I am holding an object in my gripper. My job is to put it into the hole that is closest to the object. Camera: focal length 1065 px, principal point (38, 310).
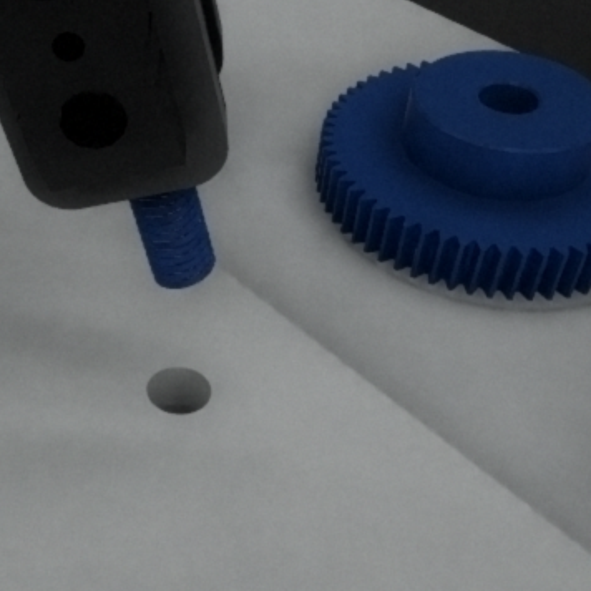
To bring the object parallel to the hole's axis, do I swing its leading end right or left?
left

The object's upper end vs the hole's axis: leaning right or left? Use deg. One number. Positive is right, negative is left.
-16

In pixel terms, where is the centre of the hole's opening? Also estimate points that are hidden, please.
(178, 389)

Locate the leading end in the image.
(184, 267)

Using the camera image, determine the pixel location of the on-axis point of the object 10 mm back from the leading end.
(165, 206)

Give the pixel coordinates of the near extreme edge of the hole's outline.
(177, 413)

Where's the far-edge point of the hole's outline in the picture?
(180, 366)

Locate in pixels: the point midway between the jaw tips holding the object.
(120, 77)

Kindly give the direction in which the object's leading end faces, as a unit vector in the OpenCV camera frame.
[0.32, 0.72, 0.61]

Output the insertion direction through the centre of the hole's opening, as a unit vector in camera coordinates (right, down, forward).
[0.05, 0.73, 0.69]

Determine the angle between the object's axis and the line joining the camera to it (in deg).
52°

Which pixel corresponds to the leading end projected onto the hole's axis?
(185, 267)

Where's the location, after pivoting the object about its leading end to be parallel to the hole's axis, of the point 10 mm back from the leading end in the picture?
(187, 205)

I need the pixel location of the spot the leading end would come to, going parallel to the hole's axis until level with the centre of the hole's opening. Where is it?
(177, 389)
